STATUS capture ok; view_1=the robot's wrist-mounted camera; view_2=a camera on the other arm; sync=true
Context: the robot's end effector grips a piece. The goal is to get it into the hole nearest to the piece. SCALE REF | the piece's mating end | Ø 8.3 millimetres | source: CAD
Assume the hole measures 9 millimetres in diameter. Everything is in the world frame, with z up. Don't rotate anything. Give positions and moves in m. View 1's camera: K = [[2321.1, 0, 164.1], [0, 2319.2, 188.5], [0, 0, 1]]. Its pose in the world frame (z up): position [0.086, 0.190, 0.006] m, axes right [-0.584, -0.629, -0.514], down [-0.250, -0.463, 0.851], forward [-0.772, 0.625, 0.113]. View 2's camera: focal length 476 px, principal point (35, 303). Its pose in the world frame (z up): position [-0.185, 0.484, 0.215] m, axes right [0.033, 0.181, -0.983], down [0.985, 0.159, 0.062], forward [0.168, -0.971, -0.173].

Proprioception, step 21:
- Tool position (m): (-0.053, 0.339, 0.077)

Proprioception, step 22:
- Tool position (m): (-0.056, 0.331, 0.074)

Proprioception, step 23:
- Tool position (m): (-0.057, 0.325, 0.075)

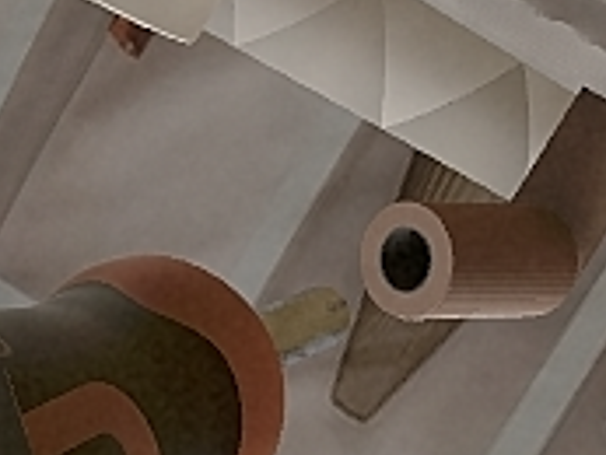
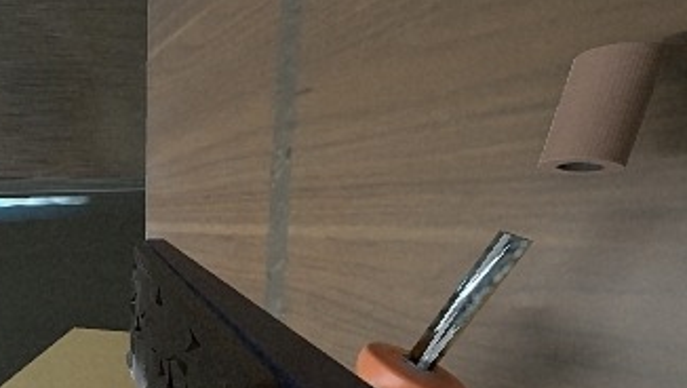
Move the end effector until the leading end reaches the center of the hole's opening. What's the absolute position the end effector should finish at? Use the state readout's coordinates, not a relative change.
(-0.076, 0.331, 0.064)
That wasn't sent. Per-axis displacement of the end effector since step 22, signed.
(-0.001, -0.006, 0.001)
